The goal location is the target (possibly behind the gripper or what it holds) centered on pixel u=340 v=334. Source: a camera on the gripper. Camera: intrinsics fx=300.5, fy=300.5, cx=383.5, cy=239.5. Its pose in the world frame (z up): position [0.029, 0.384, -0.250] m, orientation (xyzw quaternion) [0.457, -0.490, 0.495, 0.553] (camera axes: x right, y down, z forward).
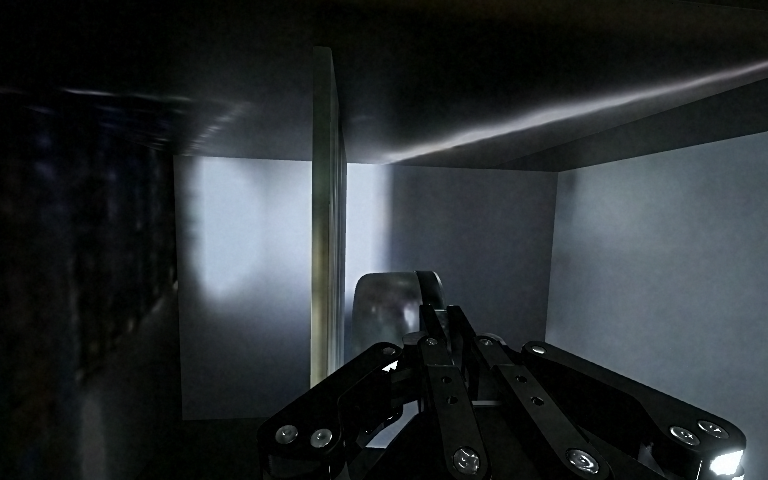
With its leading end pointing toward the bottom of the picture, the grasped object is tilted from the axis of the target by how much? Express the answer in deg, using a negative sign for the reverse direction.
-0.9
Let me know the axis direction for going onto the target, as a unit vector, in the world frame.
[0.00, 0.00, -1.00]
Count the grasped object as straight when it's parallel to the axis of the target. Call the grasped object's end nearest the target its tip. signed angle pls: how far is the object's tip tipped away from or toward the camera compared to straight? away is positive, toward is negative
+4.9°
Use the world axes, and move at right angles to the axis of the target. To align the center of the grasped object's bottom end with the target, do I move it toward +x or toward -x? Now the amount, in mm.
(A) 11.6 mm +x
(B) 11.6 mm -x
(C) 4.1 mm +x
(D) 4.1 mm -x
A
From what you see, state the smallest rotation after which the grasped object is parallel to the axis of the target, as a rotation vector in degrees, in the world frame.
[5, -1, 0]
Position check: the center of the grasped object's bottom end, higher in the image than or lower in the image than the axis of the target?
Lower
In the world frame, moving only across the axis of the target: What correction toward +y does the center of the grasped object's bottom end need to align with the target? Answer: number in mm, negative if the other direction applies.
-4.3
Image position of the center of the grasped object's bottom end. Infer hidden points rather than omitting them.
(355, 352)
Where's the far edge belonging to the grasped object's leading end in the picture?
(359, 350)
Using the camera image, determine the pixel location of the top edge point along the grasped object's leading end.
(357, 281)
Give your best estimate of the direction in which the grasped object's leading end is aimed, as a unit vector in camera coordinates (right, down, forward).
[-1.00, -0.01, -0.02]
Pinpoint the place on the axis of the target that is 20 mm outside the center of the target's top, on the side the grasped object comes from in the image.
(366, 334)
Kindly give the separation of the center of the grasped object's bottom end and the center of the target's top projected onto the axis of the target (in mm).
11.7 mm
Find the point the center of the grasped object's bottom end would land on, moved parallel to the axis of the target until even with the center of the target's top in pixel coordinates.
(339, 352)
